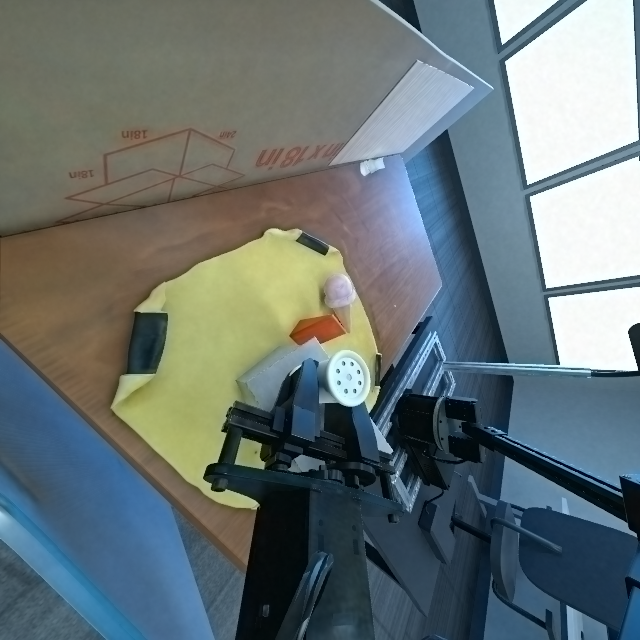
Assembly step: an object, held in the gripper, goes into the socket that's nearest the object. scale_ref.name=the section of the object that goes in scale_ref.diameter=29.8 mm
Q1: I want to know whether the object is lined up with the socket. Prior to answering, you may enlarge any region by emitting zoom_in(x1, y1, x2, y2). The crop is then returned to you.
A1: zoom_in(250, 330, 380, 460)
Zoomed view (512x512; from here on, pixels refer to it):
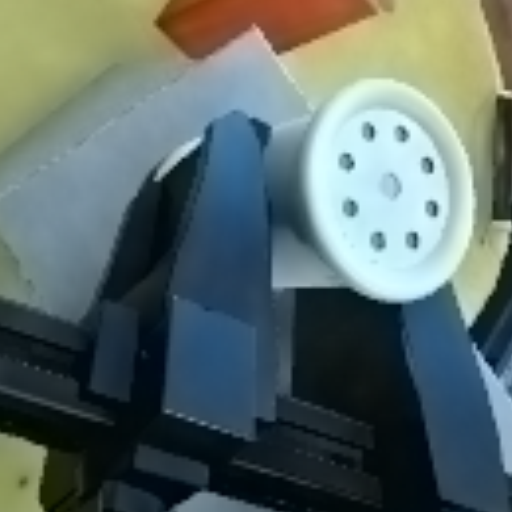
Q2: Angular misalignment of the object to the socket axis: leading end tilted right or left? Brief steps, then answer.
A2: Leading end at [220, 218]
30 mm back along its center line: [315, 200]
If it were straight, that would be at [254, 216]
The difference has a component of 63.8 px right
At about 6.37 px/mm, that's 63.8 / 6.37 = 10.0 mm
Its tail end leans asin(10.0 / 30) = 19° that way, so its leading end points left
Answer: Left
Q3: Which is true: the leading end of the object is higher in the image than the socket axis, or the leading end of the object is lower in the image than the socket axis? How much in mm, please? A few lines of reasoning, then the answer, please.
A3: Leading end at [220, 218], socket at [218, 229]
Gap along the axis ≈ 7.3 mm
Pushed straight in, it lands at [214, 219]
Its miss has a component of 10.3 px up in the image
Scale that way ≈ 5.52 px/mm
Offset = 10.3 / 5.52 = 1.9 mm
Answer: Higher, 1.9 mm
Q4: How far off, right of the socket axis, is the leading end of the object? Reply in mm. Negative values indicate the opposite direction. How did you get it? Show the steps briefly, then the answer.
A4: Leading end at [220, 218], socket at [218, 229]
Gap along the axis ≈ 7.3 mm
Pushed straight in, it lands at [214, 219]
Its miss has a component of 3.9 px left
Scale that way ≈ 5.23 px/mm
Offset = 3.9 / 5.23 = 0.7 mm
Answer: -0.7
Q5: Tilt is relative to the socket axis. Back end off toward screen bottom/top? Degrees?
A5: Toward screen top, 5°
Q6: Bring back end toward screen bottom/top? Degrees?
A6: Toward screen bottom, 5°
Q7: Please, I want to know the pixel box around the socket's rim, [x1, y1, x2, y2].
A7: [128, 139, 303, 324]
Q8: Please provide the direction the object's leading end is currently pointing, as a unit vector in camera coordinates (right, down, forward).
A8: [-0.54, 0.32, 0.78]
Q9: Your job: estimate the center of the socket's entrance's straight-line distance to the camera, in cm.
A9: 17.6 cm
